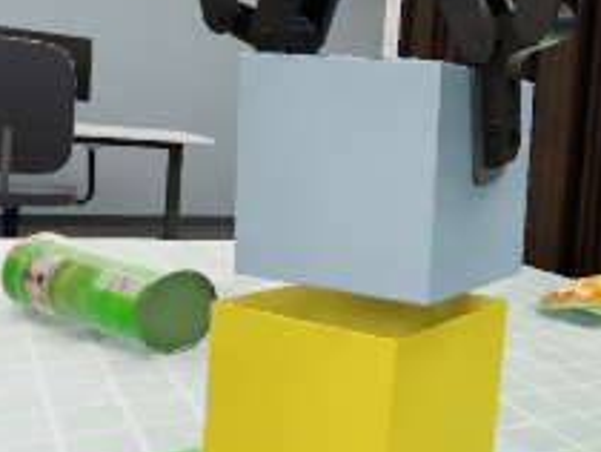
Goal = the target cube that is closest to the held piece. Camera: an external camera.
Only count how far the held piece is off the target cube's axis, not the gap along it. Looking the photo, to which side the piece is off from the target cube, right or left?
Right
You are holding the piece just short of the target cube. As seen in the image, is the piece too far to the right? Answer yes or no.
Yes
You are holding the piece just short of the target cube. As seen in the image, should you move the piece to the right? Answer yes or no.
No
